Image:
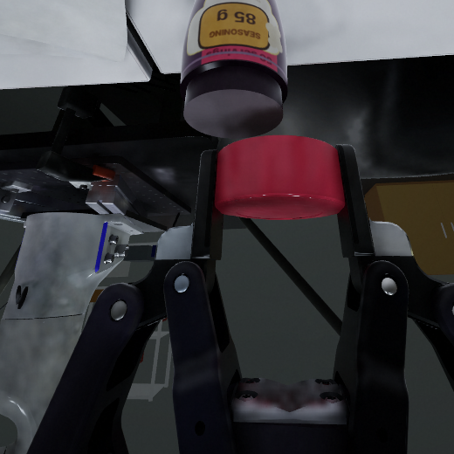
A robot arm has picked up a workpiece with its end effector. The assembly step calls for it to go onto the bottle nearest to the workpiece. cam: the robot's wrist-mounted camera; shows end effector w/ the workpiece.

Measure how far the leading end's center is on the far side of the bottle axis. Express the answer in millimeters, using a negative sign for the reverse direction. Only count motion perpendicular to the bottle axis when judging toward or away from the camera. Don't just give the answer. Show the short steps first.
Leading end at (277,158), bottle at (233,117)
Gap along the axis ≈ 16.5 mm
Pushed straight on, it lands at (275,123)
Its miss has a component of 6.9 px away from the camera
Scale that way ≈ 1.1 px/mm
Offset = 6.9 / 1.1 = 6.3 mm
Answer: 6.3
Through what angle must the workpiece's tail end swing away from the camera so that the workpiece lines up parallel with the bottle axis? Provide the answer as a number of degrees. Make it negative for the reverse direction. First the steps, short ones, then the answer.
If it were straight, the workpiece would be seen about 69° from end-on
It's seen about 71° from end-on
Its tail end leans 71 - 69 = 2° away from the camera, so its leading end points towards the camera
Answer: -2
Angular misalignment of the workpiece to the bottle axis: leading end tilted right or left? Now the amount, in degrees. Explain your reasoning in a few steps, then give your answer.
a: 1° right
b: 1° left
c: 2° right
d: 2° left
Leading end at (277,158)
20 mm back along its center line: (278,209)
If it were straight, that would be at (280,209)
The difference has a component of 1.7 px left
At about 2.64 px/mm, that's 1.7 / 2.64 = 0.6 mm
Its tail end leans asin(0.6 / 20) = 2° that way, so its leading end points right
Answer: c
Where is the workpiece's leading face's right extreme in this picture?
(337,159)
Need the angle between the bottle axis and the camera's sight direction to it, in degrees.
61°
